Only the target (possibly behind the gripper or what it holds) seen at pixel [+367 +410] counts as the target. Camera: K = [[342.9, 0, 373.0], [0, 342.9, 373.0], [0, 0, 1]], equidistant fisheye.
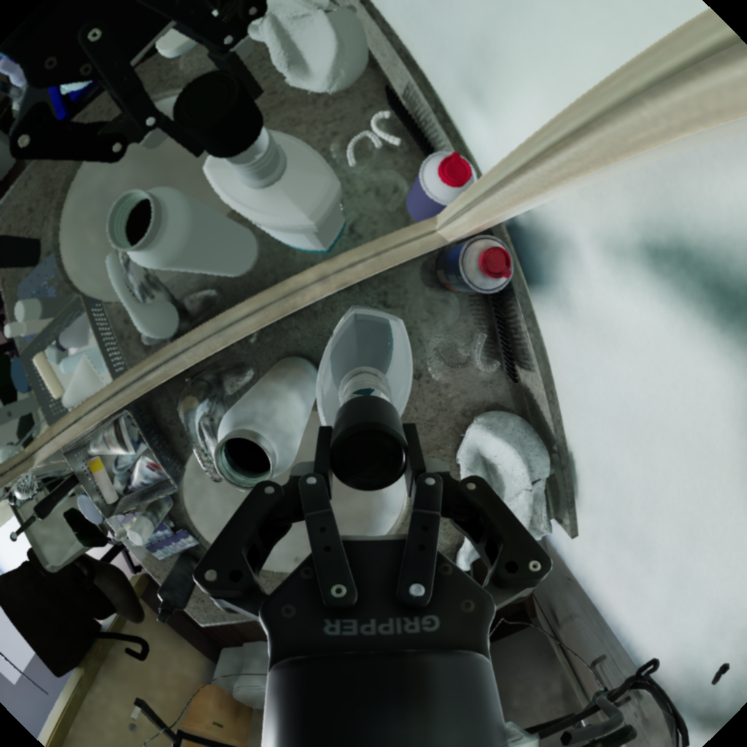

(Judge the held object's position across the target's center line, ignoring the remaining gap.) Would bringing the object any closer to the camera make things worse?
No
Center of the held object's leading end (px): (367, 426)
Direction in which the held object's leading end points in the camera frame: [-0.05, -0.28, 0.96]
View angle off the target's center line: 20 degrees
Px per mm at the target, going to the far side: 1.4
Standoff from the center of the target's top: 21.0 mm
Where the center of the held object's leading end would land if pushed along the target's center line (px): (366, 414)
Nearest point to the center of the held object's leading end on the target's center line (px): (368, 422)
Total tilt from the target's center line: 3 degrees
